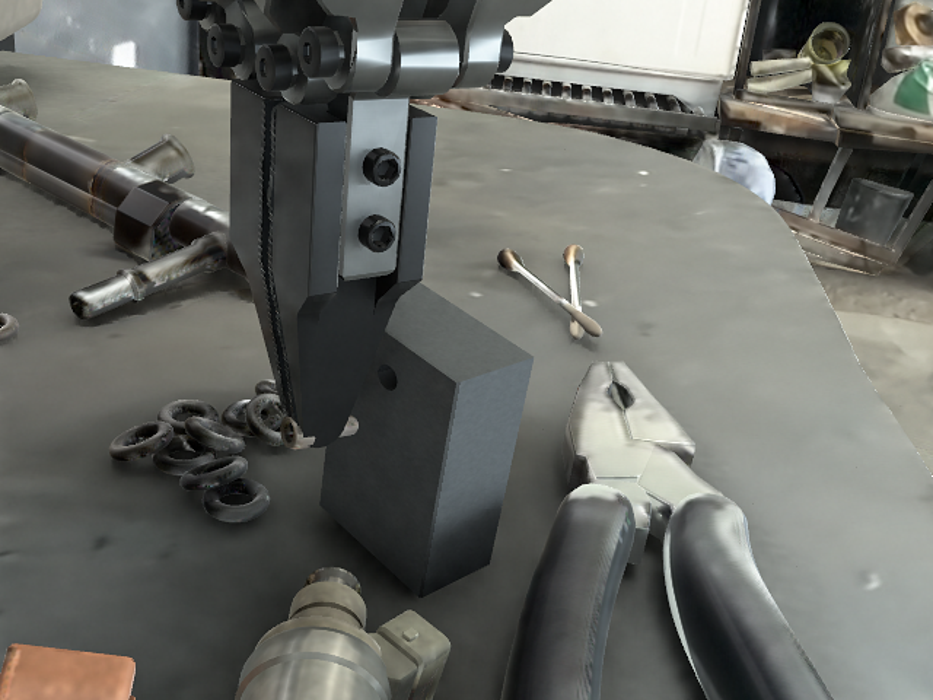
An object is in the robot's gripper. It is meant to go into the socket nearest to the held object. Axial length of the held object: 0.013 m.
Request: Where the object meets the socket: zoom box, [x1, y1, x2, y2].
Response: [270, 270, 510, 510]
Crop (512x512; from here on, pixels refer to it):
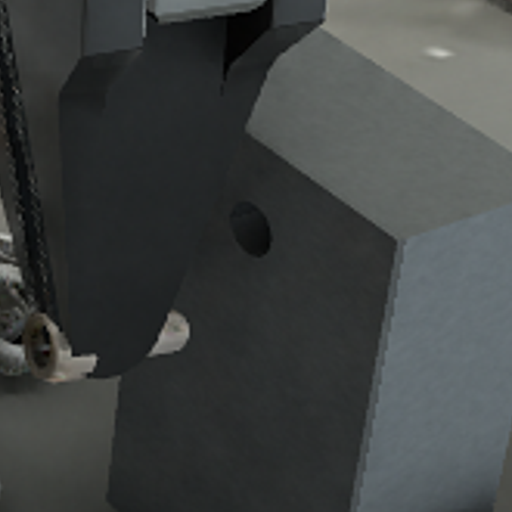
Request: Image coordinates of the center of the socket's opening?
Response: [250, 229]
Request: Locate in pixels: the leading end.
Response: [180, 329]
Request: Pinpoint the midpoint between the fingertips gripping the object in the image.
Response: [93, 394]
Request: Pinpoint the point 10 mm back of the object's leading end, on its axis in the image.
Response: [76, 341]
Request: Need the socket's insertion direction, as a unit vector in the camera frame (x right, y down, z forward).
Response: [0.73, -0.23, 0.64]
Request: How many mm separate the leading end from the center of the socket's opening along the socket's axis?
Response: 15 mm
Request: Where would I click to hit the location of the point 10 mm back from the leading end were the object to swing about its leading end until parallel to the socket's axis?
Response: [81, 362]
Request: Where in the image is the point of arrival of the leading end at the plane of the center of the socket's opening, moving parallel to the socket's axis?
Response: [314, 283]
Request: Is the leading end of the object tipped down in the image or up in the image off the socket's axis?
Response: Down
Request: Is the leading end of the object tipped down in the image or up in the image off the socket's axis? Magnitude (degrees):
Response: Down, 10 degrees
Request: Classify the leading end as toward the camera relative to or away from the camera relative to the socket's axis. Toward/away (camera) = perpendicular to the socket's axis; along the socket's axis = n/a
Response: Toward
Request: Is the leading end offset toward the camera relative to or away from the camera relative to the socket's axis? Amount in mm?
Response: Toward, 7 mm
